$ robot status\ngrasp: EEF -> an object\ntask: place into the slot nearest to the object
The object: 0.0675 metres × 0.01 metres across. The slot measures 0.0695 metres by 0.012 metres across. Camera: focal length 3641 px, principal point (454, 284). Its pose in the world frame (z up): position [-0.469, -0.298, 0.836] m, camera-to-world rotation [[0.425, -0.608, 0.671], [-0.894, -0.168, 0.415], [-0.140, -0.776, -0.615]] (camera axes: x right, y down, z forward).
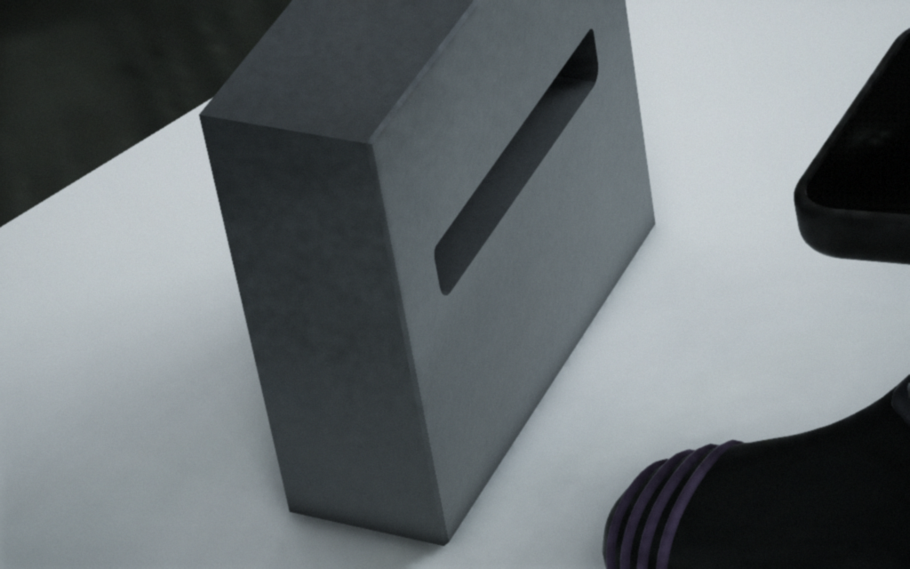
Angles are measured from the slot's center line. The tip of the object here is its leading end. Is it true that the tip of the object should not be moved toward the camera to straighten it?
No

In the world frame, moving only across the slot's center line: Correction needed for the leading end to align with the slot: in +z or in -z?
-z

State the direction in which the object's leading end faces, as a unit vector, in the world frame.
[-0.01, 1.00, -0.10]

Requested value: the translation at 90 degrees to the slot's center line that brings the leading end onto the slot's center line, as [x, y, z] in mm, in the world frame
[-9.4, 0.0, -11.5]

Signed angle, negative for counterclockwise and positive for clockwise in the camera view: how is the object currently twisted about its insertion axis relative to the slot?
4°

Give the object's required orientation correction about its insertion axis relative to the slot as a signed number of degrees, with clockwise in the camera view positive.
-4°

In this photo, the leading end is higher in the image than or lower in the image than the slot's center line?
higher

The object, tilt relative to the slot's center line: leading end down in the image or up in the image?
down

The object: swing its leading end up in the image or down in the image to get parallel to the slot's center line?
up

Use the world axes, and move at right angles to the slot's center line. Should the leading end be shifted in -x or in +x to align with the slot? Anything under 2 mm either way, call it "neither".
-x
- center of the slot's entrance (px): (519, 160)
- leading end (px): (849, 129)
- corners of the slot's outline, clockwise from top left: (592, 25), (600, 77), (442, 303), (432, 250)
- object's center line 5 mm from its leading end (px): (876, 131)
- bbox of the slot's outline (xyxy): [432, 25, 600, 303]
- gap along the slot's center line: 60.9 mm
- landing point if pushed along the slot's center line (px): (533, 79)
